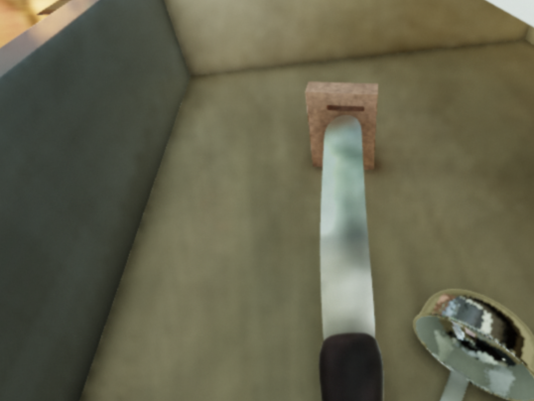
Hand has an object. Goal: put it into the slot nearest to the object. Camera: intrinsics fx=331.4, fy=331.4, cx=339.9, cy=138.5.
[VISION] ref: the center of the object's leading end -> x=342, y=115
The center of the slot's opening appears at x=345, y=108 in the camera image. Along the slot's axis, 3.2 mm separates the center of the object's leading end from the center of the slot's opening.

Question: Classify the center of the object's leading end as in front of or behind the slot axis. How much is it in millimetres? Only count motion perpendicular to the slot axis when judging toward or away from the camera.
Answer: Behind, 4.9 mm
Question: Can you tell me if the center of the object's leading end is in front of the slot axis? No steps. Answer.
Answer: No
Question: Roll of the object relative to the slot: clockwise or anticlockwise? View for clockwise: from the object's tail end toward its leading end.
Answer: Anticlockwise
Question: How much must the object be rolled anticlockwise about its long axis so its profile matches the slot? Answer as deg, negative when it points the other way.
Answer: -14
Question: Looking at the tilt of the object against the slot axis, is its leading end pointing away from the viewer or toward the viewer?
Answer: Toward
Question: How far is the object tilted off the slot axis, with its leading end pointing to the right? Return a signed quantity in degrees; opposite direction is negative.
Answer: -7
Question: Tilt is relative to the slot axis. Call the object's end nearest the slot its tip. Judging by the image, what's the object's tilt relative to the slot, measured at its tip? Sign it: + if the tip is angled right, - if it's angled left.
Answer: -7°
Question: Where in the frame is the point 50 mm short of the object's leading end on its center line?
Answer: x=343, y=166
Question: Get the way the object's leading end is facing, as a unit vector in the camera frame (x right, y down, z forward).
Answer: [-0.01, -0.73, 0.69]
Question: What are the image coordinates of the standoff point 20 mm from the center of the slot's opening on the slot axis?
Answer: x=343, y=123
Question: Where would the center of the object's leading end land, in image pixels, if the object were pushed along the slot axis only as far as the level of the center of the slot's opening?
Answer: x=342, y=113
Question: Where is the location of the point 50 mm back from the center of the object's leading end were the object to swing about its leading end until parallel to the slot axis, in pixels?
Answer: x=334, y=159
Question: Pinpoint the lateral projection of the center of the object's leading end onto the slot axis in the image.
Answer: x=345, y=110
